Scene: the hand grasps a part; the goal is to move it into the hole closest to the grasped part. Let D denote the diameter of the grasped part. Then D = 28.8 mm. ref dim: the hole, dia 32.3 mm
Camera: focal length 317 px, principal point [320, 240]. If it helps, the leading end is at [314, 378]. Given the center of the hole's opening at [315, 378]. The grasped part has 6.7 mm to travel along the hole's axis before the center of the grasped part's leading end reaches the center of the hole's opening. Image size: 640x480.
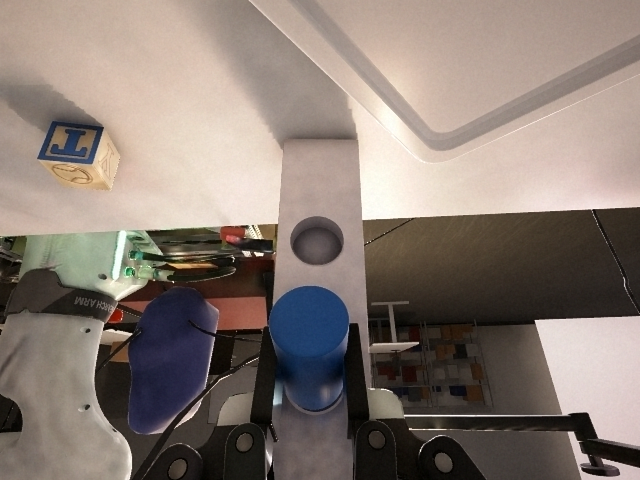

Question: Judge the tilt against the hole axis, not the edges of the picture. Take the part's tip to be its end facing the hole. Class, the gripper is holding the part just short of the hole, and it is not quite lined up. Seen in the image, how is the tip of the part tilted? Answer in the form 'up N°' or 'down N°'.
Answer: down 20°
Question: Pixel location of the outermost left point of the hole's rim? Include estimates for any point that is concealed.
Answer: [283, 378]
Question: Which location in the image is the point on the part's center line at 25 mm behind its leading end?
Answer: [312, 356]
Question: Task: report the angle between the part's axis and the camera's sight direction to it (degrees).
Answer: 20
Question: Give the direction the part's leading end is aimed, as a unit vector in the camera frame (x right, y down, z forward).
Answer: [0.02, 0.69, 0.72]
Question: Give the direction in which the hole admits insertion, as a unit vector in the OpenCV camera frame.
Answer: [0.00, 0.40, 0.92]
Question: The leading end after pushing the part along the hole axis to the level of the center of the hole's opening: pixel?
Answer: [314, 378]
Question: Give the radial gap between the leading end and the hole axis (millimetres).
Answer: 0.5
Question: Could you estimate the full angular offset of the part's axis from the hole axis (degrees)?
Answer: 20
